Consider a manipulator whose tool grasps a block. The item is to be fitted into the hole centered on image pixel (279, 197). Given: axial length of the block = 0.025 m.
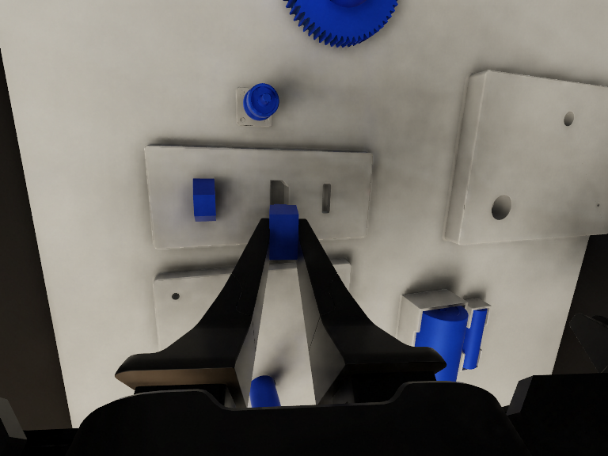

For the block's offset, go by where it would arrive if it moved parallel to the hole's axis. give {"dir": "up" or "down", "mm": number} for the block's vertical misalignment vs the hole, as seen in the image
{"dir": "down", "mm": 10}

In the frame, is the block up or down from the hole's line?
It's down from the line in the frame.

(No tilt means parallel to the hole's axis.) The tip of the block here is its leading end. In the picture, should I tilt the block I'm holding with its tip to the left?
Yes

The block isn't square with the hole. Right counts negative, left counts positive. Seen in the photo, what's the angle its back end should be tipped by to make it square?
-12°

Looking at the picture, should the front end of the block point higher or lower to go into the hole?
lower

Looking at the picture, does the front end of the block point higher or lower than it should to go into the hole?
higher

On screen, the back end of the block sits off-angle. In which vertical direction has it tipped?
Down

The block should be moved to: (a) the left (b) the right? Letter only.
b
